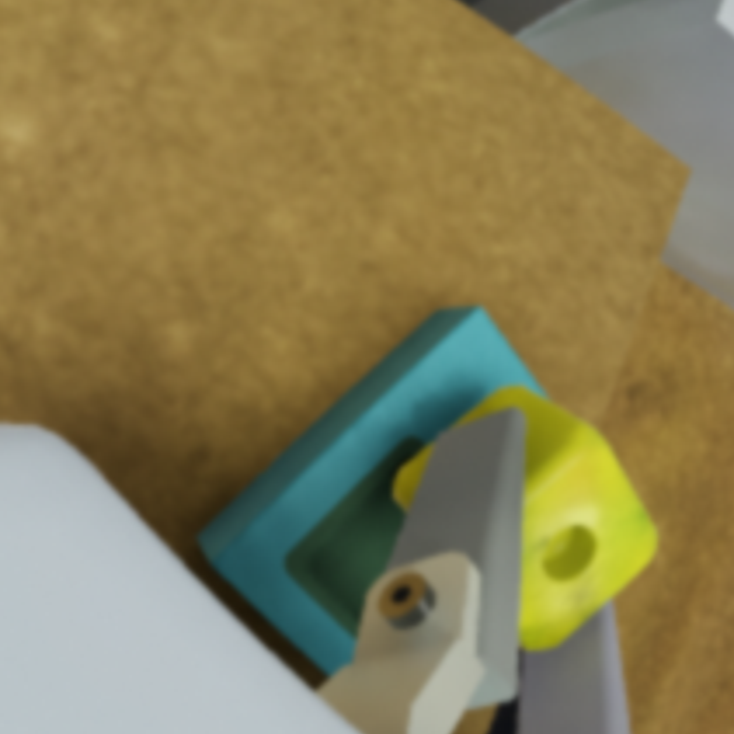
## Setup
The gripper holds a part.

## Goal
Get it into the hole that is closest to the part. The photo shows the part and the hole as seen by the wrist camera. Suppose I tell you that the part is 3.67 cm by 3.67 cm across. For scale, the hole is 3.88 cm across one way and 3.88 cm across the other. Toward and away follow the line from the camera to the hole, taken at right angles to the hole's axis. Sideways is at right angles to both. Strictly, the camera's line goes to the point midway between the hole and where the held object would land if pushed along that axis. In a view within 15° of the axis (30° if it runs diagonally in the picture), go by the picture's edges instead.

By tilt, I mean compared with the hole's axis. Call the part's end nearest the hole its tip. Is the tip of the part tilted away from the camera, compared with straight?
No
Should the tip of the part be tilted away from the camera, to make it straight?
Yes
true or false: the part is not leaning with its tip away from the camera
true
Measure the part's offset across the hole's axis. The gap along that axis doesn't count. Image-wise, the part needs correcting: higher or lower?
Lower
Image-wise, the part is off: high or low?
High
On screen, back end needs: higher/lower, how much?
Higher, 12°
